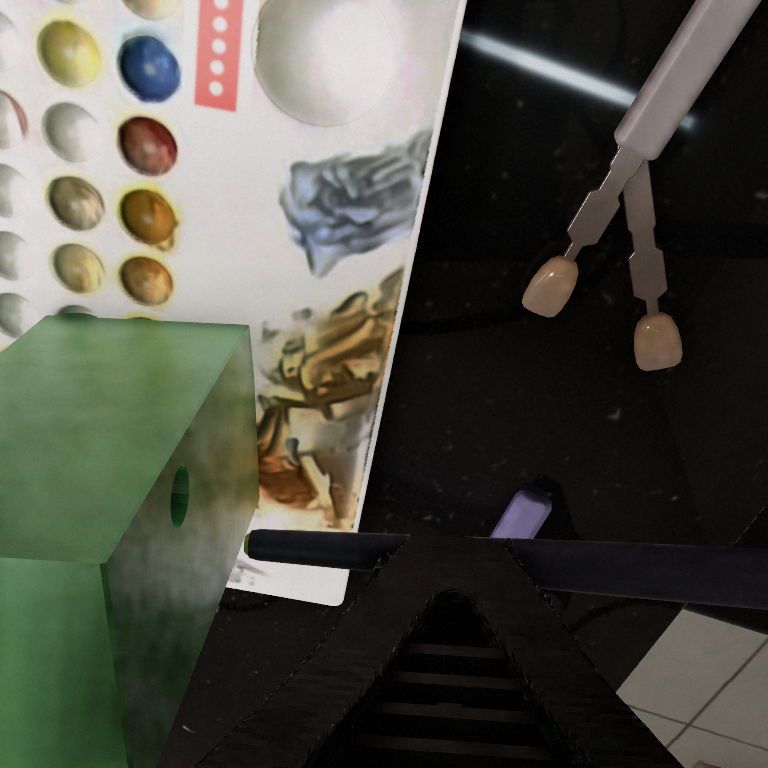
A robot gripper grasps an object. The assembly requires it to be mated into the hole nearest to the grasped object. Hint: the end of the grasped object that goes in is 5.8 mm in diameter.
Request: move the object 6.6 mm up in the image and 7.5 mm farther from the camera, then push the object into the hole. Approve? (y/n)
No. That move goes the wrong way. Move the object 6.6 mm up in the image and 7.5 mm closer to the camera. Then guide it straight in.

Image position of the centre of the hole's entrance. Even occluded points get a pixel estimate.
(180, 496)

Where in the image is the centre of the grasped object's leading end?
(245, 543)

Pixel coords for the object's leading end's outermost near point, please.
(242, 543)

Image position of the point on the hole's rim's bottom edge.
(177, 528)

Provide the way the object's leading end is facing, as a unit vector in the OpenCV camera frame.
[-1.00, -0.05, 0.07]

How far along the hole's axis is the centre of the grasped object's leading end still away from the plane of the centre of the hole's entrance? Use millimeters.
9.1 mm

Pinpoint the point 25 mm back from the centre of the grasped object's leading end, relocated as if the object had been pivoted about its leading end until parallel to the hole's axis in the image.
(404, 553)

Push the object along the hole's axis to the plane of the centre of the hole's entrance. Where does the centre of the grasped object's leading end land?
(189, 540)

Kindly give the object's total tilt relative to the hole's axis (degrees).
1
